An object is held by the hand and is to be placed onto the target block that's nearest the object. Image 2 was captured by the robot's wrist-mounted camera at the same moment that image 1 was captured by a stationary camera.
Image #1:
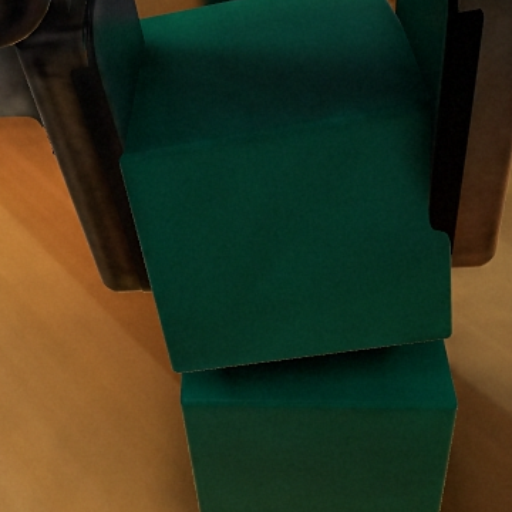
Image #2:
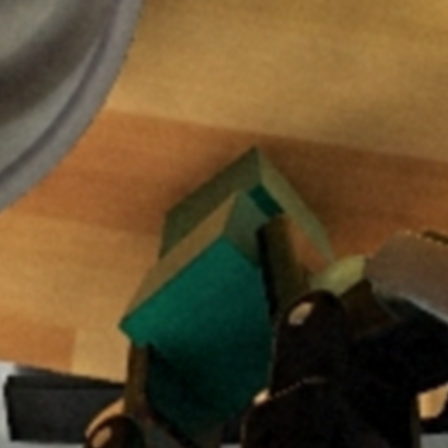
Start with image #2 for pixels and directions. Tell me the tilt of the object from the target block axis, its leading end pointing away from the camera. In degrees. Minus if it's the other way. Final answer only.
3
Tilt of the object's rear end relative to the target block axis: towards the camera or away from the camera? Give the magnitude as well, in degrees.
3° towards
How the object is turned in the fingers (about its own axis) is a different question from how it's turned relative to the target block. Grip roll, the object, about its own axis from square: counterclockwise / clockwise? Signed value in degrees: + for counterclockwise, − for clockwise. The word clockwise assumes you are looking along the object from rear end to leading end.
6
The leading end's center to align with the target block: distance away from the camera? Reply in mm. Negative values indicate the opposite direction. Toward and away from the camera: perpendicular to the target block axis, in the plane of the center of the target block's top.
0.2
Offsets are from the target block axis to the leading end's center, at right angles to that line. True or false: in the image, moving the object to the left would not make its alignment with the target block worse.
False
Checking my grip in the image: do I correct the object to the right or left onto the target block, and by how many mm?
Right, 2.5 mm
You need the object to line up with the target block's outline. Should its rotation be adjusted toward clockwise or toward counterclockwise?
It should be adjusted toward clockwise.
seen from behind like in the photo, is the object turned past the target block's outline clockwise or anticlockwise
anticlockwise
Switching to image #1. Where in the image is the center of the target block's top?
[306, 299]
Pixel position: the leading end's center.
[288, 268]
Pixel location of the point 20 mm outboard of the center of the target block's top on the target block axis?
[304, 177]
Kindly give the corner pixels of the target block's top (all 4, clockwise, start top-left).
[189, 216], [418, 210], [459, 408], [178, 402]
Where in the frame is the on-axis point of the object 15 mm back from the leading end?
[274, 166]
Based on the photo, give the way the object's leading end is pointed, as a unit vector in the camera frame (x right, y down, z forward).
[0.24, 0.82, 0.52]
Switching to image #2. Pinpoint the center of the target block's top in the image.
[249, 269]
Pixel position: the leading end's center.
[238, 276]
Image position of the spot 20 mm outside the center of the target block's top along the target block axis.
[252, 310]
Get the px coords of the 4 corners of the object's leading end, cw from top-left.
[146, 271], [239, 187], [332, 280], [237, 359]
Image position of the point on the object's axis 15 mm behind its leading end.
[230, 304]
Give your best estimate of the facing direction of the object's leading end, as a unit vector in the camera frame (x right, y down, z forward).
[0.14, -0.14, 0.98]
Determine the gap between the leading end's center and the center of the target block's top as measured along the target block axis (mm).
3.9
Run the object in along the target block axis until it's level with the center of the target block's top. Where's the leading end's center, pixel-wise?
[238, 269]
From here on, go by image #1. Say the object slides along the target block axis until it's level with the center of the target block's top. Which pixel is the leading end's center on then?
[289, 289]
